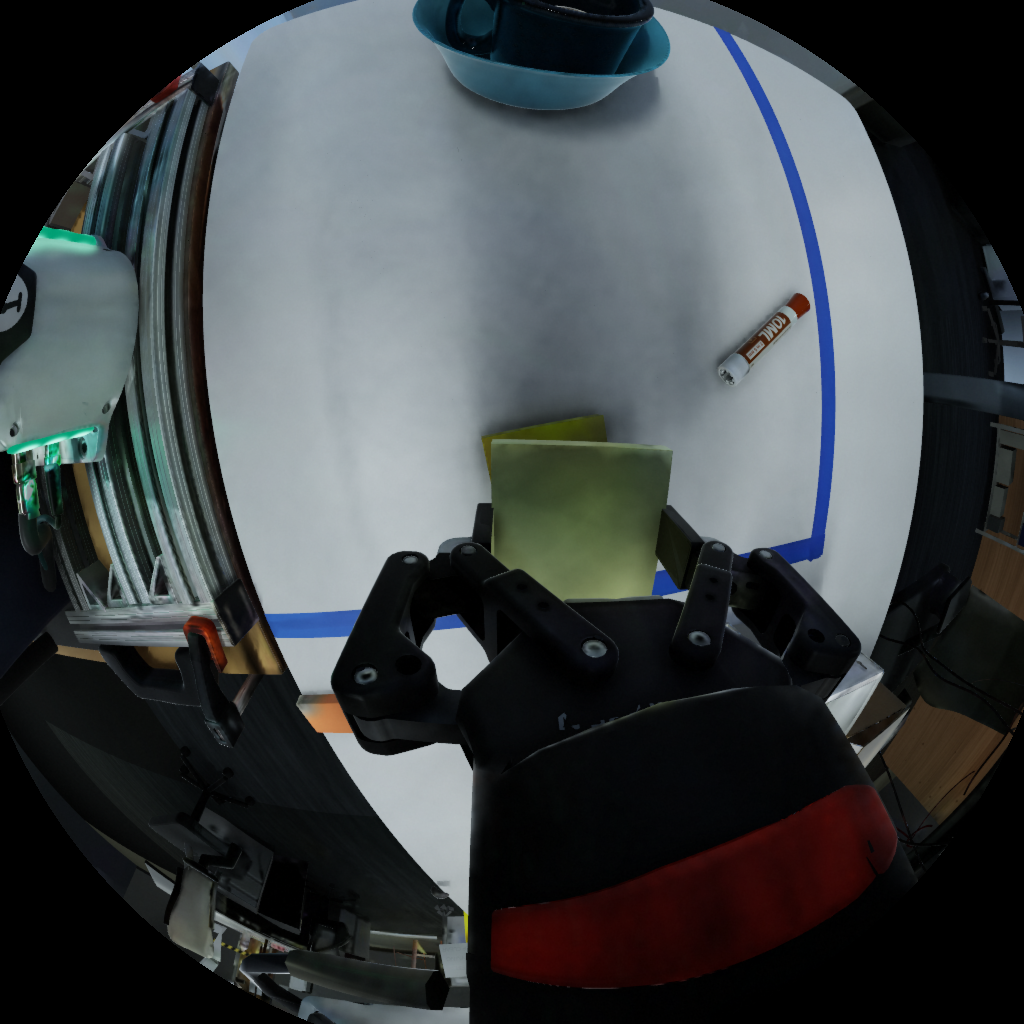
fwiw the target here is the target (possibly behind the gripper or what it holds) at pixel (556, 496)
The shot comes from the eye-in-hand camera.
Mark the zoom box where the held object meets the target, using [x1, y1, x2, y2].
[390, 370, 690, 670]
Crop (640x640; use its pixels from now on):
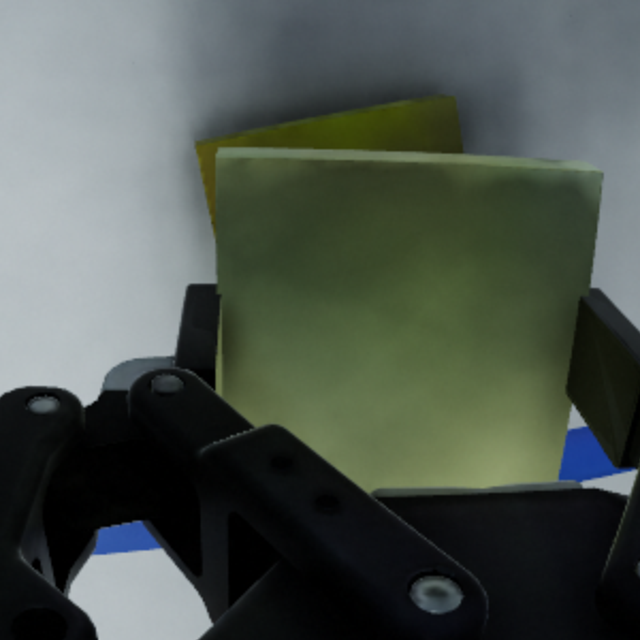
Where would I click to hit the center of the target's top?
[355, 270]
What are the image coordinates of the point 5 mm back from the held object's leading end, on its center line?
[404, 338]
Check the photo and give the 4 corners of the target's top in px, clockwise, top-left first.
[193, 144], [456, 94], [491, 380], [256, 435]
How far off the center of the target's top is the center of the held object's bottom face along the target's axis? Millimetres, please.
67 mm
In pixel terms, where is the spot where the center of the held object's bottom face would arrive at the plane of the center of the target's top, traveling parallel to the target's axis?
[339, 256]
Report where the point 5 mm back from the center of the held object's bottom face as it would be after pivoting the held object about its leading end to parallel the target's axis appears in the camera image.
[406, 337]
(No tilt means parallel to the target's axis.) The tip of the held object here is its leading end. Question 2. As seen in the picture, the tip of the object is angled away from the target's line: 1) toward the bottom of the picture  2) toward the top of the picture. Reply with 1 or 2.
2
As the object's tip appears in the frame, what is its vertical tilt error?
Tip tilted up
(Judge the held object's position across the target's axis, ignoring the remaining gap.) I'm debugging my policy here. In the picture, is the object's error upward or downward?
Upward
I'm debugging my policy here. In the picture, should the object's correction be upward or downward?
Downward
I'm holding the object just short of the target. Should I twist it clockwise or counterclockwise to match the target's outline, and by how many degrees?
Counterclockwise, 11.9 degrees.
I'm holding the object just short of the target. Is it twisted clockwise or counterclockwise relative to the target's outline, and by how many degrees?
Clockwise, 11.9 degrees.
